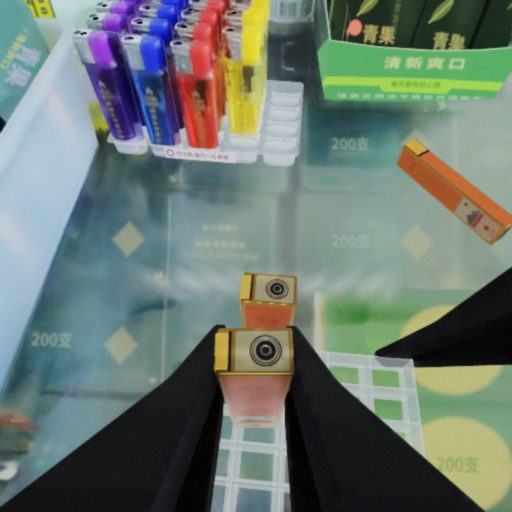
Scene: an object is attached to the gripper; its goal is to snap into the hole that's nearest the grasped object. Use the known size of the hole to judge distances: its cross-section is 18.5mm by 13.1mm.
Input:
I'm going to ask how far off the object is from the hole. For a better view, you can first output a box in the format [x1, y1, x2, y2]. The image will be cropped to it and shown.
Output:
[200, 370, 330, 500]
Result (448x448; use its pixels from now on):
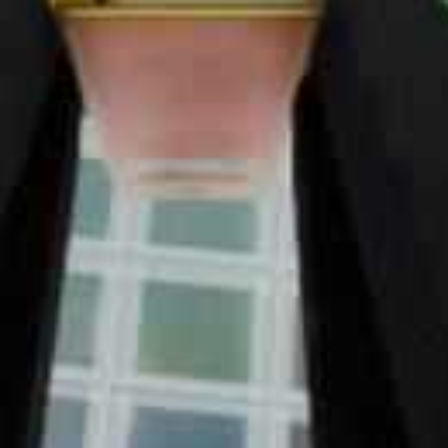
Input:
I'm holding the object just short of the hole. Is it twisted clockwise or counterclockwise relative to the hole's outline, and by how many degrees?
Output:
Counterclockwise, 6 degrees.
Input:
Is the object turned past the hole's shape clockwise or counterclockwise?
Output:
counterclockwise
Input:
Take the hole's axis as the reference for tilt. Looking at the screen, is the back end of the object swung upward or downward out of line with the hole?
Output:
downward
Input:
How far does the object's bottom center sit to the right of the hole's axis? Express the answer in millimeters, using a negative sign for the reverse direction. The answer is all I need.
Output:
-1.7
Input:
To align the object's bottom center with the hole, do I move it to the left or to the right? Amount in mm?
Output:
Right, 1.7 mm
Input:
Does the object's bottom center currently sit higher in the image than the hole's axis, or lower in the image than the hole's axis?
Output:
Higher
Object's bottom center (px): x=192, y=148
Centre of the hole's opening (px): x=206, y=191
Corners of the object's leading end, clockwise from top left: x=118, y=98, x=266, y=97, x=269, y=200, x=116, y=201
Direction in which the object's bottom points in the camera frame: [0.00, 0.51, 0.86]
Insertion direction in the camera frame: [-0.01, 0.56, 0.83]
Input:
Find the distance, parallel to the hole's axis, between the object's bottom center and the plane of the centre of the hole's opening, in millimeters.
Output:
Hard to tell when looking along the axis: roughly 0 to 18 mm. A look from the side would help.
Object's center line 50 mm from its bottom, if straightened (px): x=196, y=15
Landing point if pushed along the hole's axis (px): x=192, y=170
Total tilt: 3°
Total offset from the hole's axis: 3.0 mm
